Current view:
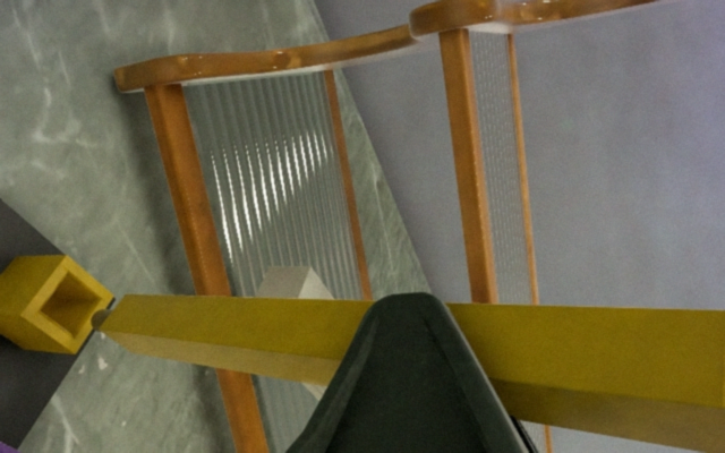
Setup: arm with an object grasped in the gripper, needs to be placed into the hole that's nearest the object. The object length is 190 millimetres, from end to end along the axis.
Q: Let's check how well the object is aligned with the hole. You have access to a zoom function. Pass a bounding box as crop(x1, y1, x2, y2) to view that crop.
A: crop(0, 210, 200, 410)
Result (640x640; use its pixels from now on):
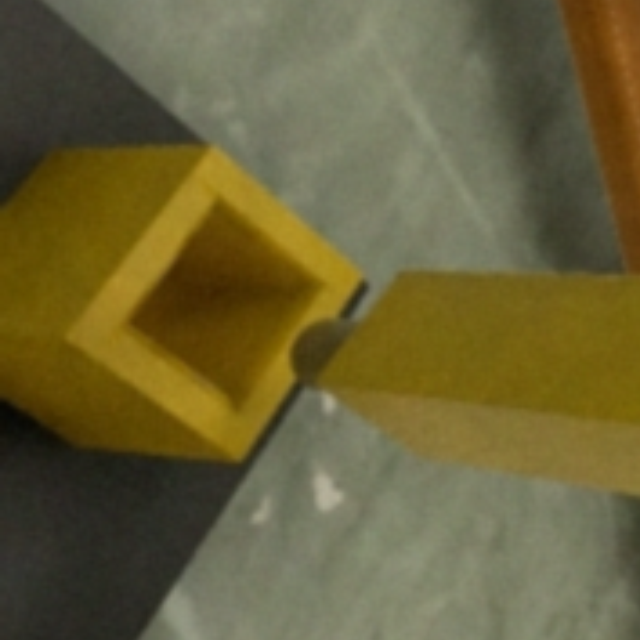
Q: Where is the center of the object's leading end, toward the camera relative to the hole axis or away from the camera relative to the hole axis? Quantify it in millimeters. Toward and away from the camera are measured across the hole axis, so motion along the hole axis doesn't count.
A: 2.9 mm away
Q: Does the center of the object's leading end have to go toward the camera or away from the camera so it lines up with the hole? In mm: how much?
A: 2.9 mm toward
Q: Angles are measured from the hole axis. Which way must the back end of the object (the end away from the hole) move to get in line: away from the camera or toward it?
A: Away from the camera
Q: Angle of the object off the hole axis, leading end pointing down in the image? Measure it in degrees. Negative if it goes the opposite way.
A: -1
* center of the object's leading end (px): [315, 353]
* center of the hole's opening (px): [227, 304]
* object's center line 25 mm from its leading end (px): [423, 364]
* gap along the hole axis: 11.9 mm
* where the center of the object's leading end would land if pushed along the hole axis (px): [245, 349]
